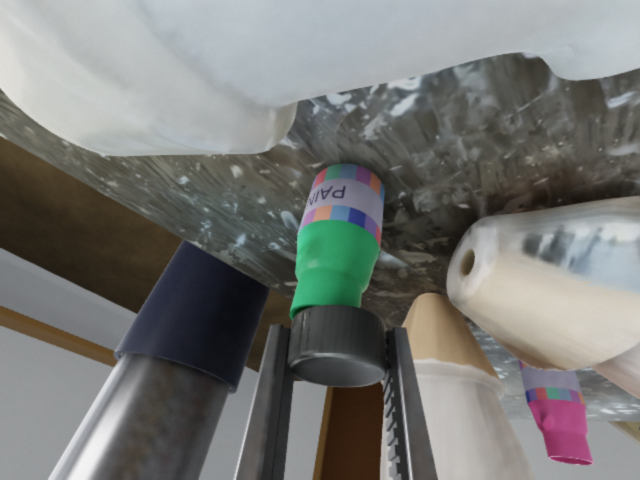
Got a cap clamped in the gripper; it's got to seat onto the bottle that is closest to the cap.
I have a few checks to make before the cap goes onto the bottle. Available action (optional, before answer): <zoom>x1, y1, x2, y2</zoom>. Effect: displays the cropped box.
<zoom>290, 270, 470, 450</zoom>
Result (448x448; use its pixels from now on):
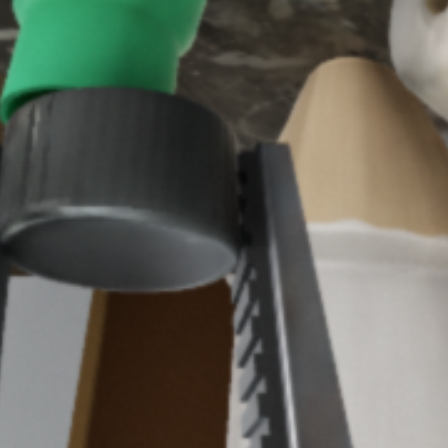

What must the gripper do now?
Swing the cap's tail end 6° to the left, pivoting on its leading end. Move the cap 6.1 mm to the left and 4.4 mm away from the viewer. Then push it straight on.
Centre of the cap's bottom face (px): (119, 141)
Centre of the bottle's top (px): (82, 128)
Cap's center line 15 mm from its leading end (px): (116, 241)
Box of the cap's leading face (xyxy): [6, 85, 236, 185]
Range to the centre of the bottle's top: 12.8 cm
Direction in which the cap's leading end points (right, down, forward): [0.07, -0.76, 0.64]
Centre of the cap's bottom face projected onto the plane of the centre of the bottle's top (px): (122, 124)
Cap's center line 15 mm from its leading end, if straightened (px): (104, 239)
